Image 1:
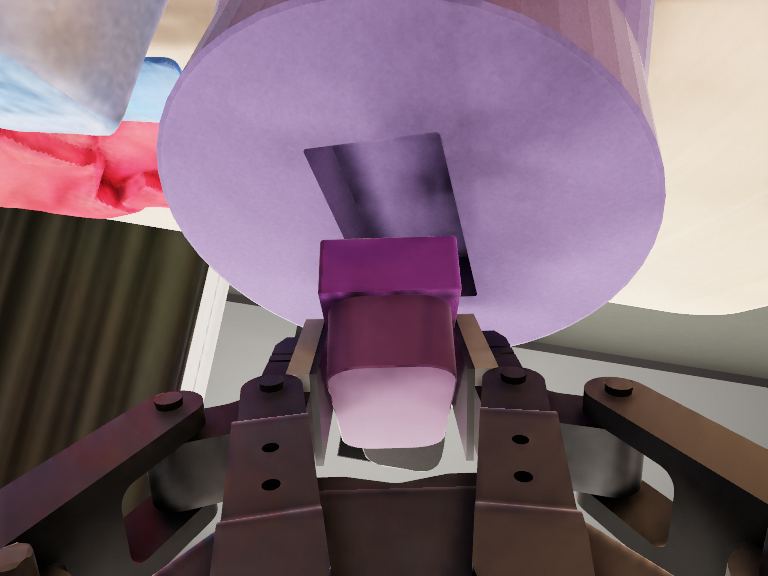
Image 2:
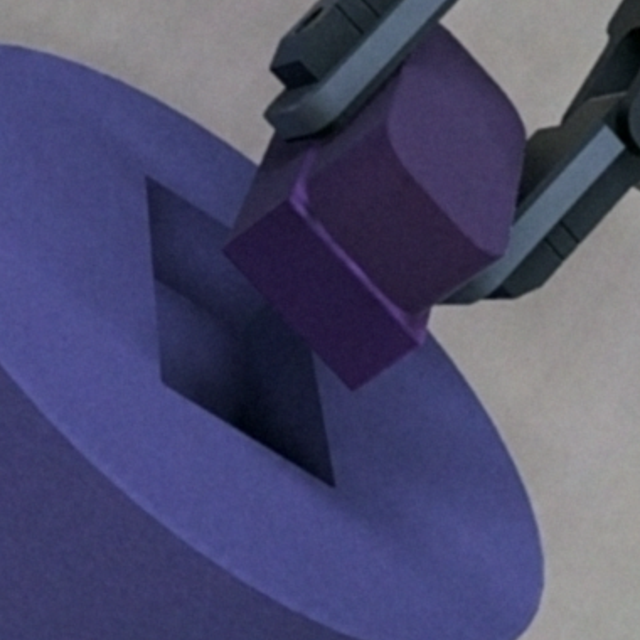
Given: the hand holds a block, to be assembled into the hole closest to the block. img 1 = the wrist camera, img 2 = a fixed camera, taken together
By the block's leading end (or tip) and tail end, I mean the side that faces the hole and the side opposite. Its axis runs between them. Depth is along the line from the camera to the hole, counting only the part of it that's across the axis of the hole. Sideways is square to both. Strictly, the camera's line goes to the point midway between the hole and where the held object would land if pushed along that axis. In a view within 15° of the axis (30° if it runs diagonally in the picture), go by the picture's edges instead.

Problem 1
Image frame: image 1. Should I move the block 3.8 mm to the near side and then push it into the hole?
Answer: Not yet. Swing the block's tail end 10 degrees left and 5 degrees to the near side, pivoting on its leading end. Roll it 14 degrees counterclockwise, as seen from its tail end. Then make that move, and slide it straight in.
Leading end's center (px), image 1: [389, 302]
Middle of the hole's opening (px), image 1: [399, 230]
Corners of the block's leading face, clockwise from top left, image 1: [319, 238], [456, 234], [439, 349], [340, 352]
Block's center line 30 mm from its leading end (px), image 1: [392, 407]
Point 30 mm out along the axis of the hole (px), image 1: [386, 314]
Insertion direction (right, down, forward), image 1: [0.14, -0.80, 0.59]
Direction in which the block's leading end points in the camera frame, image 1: [-0.02, -0.86, 0.51]
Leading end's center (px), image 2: [317, 236]
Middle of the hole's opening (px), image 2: [234, 322]
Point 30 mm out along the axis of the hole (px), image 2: [344, 201]
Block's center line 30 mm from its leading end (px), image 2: [452, 136]
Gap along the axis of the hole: 23.4 mm
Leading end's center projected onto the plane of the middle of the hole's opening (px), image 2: [231, 330]
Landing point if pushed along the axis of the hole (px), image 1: [399, 239]
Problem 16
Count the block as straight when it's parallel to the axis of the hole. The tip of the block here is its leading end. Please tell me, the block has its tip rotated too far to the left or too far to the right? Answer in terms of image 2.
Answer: Too far to the left.
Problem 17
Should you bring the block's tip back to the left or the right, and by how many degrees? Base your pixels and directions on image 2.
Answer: The right, 10°
